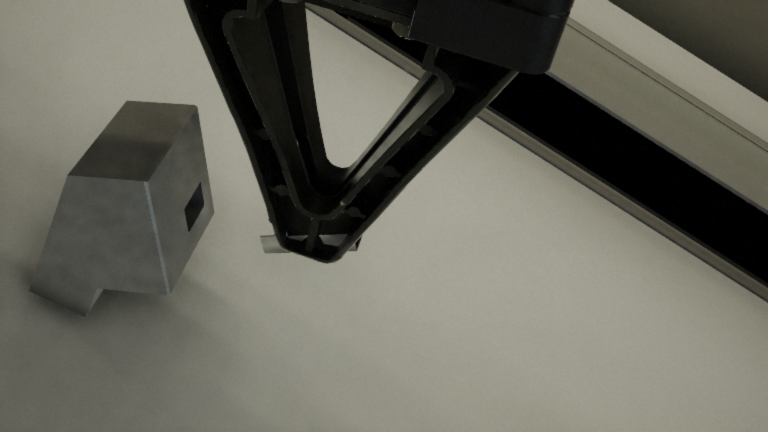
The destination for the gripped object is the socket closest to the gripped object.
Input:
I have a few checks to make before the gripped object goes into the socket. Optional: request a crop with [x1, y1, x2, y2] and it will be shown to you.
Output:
[120, 150, 280, 310]
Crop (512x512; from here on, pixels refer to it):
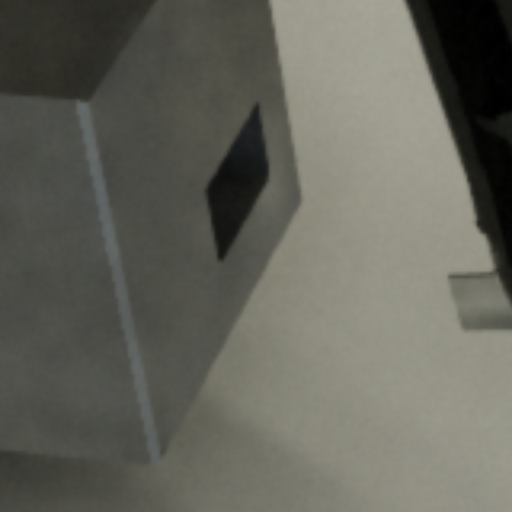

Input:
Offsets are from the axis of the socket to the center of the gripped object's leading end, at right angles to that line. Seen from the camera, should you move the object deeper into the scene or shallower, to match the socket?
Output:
Deeper

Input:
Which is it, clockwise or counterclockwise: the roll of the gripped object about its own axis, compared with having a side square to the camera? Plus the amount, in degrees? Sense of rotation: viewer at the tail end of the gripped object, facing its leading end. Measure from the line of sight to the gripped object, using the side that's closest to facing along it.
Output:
counterclockwise, 34 deg

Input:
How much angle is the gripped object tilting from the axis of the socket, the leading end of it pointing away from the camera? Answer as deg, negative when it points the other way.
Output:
6

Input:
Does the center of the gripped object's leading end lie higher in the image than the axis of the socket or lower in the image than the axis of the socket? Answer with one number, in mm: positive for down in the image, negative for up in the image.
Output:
4.6
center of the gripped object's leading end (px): [475, 267]
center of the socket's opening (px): [239, 182]
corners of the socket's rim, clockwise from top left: [257, 100], [270, 176], [219, 266], [205, 189]
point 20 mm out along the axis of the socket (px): [506, 204]
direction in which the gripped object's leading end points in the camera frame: [-0.97, 0.03, 0.25]
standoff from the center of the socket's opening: 19.6 mm
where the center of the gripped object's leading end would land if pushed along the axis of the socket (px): [207, 244]
